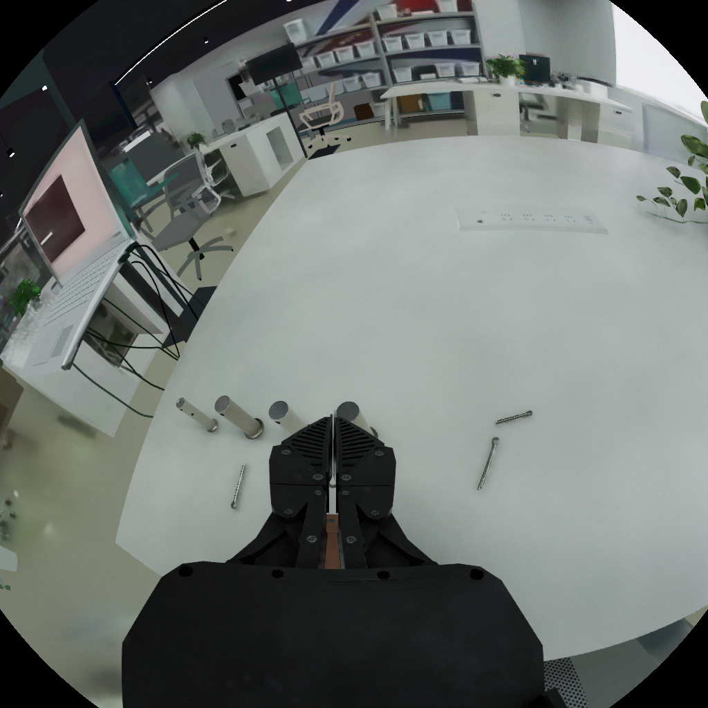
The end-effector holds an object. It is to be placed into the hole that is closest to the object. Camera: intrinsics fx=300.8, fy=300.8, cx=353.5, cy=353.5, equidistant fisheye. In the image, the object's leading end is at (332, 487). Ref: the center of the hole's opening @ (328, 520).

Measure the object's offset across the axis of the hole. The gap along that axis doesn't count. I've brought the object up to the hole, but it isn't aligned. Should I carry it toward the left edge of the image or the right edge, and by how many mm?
The left edge, 3 mm
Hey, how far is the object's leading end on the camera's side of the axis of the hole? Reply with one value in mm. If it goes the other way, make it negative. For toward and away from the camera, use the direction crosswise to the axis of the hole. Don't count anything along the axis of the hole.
1
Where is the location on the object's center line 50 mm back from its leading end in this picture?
(333, 415)
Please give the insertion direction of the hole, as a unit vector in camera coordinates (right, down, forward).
[-0.02, 0.99, -0.14]
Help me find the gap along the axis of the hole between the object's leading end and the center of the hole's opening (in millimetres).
25 mm
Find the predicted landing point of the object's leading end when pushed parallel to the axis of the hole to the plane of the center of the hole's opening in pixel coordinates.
(332, 520)
